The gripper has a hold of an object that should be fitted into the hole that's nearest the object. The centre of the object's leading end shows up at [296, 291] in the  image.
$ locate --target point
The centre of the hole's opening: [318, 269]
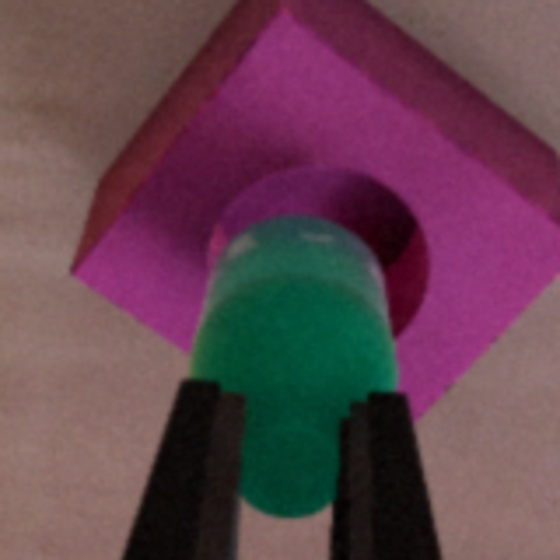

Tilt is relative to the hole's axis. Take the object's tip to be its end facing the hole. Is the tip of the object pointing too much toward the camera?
Yes
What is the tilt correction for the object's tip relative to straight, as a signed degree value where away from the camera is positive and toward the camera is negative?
+4°
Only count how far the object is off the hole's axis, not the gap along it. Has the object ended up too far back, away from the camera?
No
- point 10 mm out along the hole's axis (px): [317, 300]
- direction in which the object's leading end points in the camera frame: [0.04, -0.57, 0.82]
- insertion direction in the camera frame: [0.03, -0.50, 0.86]
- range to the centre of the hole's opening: 22.9 cm
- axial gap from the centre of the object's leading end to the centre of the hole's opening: 14 mm
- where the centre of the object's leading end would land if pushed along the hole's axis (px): [298, 247]
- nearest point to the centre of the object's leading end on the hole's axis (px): [317, 314]
